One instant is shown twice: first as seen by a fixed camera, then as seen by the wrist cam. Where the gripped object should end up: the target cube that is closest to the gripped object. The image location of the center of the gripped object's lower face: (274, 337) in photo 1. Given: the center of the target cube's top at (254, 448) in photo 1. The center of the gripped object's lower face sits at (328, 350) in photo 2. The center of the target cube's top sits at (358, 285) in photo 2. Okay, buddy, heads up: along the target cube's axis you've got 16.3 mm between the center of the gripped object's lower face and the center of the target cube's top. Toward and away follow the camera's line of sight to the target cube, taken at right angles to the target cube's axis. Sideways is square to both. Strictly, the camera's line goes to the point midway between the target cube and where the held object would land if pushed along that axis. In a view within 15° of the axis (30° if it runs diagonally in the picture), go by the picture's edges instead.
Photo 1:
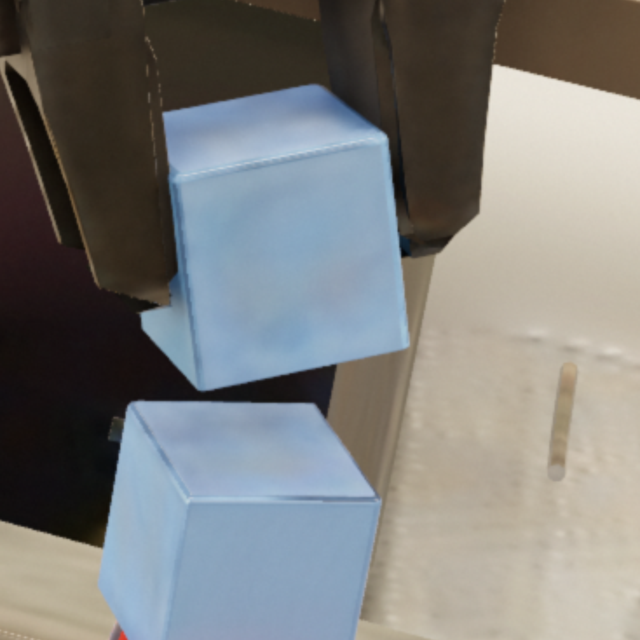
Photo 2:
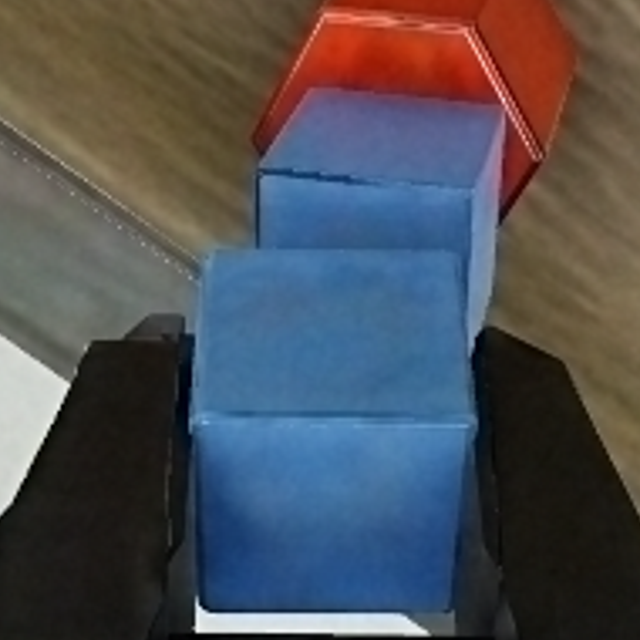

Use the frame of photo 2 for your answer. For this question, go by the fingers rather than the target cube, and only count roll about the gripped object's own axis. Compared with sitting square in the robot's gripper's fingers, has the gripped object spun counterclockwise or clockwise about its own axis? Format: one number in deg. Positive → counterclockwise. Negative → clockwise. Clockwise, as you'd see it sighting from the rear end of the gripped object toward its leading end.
1
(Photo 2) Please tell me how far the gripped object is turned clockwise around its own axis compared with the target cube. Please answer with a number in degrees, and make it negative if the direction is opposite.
1
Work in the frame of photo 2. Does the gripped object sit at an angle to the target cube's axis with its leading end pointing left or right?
left
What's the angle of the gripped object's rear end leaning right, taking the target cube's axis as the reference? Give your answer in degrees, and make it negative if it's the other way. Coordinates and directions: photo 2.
16
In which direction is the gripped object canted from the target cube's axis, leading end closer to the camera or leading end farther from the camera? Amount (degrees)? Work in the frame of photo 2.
3° closer
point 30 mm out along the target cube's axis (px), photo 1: (292, 245)
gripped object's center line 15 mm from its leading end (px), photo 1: (261, 231)
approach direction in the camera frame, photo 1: [-0.17, 0.91, 0.38]
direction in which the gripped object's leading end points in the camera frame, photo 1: [0.11, 0.94, 0.32]
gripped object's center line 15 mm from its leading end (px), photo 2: (329, 433)
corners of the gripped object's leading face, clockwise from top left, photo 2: (201, 246), (459, 250), (443, 443), (208, 441)
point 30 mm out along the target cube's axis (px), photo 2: (301, 405)
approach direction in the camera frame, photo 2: [0.21, -0.51, 0.83]
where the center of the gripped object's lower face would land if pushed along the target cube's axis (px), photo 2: (357, 288)
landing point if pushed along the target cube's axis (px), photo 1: (253, 446)
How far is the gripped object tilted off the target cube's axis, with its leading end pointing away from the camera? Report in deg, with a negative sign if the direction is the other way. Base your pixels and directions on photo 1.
-3
